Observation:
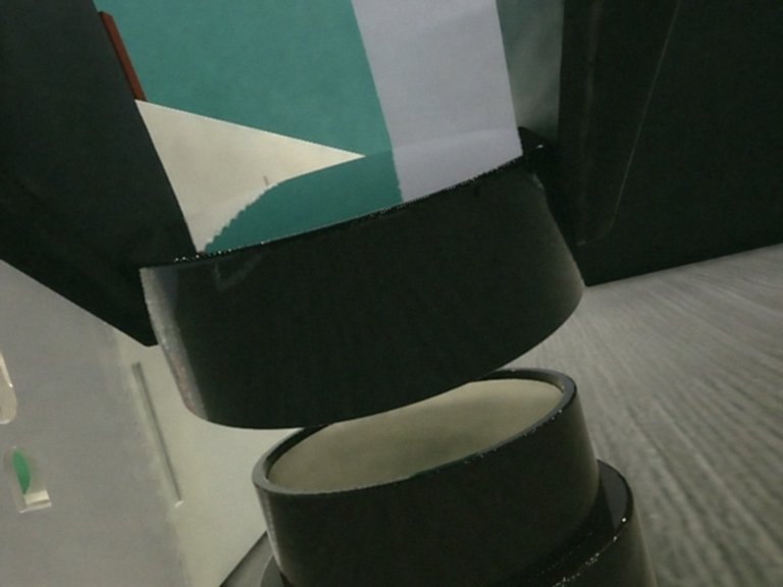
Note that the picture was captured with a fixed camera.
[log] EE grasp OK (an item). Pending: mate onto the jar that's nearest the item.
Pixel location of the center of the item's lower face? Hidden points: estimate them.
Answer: (379, 320)
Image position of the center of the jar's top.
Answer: (411, 420)
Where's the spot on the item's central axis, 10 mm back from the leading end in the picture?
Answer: (353, 236)
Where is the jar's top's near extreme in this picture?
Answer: (427, 475)
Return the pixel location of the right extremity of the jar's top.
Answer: (569, 374)
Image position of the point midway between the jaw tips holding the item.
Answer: (368, 297)
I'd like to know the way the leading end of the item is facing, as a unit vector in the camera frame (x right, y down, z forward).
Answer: [0.26, 0.92, 0.29]
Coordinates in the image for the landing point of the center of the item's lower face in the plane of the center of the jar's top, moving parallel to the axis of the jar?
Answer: (411, 433)
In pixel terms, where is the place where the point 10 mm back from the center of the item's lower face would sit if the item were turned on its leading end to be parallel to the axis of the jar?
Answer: (354, 234)
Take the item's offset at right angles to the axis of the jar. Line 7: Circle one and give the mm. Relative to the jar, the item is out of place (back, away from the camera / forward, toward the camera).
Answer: Forward, toward the camera, 5 mm
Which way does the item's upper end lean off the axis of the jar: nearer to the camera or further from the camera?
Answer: Nearer
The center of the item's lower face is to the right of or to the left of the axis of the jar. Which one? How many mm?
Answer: 0 mm
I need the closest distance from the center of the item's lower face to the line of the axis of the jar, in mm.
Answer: 5
